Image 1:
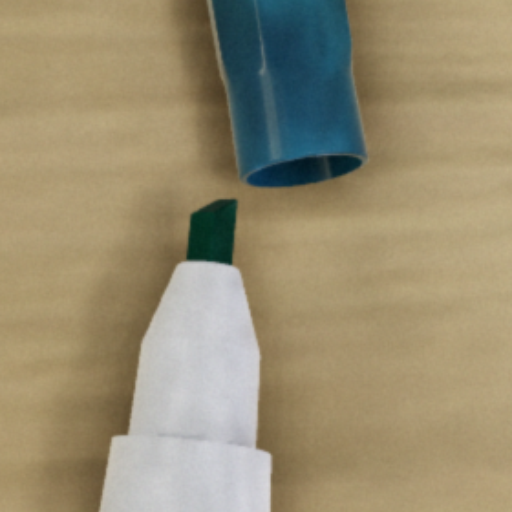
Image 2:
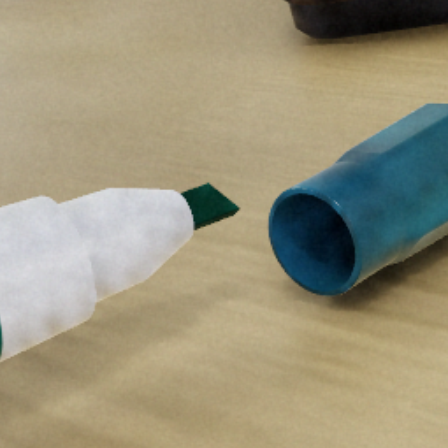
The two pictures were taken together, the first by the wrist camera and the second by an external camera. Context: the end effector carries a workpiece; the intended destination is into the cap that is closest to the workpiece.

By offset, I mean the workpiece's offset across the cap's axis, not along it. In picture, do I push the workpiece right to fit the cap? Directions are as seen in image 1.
Yes
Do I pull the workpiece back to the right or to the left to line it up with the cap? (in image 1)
right
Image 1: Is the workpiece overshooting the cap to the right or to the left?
left
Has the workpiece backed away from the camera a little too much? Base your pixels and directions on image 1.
No
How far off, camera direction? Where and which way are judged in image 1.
6.3 mm too close to the camera.
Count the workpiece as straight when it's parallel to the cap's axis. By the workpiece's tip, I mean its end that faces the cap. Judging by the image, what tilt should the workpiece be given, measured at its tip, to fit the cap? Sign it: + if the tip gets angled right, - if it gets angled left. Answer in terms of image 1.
-13°
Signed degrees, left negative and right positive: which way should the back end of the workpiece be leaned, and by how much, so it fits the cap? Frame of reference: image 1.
+13°
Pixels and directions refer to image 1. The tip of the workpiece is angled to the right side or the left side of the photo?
It is angled to the right side.
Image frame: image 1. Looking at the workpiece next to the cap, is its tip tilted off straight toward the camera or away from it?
Its tip is tilted off away from the camera.
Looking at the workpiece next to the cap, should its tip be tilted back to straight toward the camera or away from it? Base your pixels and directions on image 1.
Its tip should be tilted back toward the camera.
